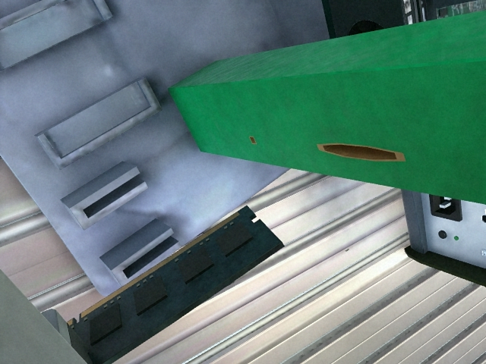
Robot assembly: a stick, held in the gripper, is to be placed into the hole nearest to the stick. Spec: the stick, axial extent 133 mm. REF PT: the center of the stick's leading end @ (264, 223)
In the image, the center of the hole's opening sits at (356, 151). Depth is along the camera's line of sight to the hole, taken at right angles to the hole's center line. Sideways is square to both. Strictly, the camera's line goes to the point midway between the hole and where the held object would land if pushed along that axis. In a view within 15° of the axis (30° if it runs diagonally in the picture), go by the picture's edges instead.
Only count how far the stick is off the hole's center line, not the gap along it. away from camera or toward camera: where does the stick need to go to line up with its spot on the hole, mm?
toward camera, 3 mm

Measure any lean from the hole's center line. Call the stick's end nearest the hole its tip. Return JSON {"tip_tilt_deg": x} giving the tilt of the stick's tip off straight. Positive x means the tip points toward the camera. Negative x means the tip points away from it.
{"tip_tilt_deg": 14}

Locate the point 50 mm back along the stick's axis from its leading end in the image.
(115, 321)

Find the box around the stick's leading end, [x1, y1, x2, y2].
[247, 205, 284, 245]

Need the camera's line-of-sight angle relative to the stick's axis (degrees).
84°

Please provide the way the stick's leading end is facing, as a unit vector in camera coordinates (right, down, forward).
[0.83, -0.54, 0.11]

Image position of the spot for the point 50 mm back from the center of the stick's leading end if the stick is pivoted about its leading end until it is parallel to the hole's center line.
(116, 335)

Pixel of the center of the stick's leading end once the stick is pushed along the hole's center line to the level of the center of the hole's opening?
(353, 155)

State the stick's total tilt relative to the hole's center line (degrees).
15°
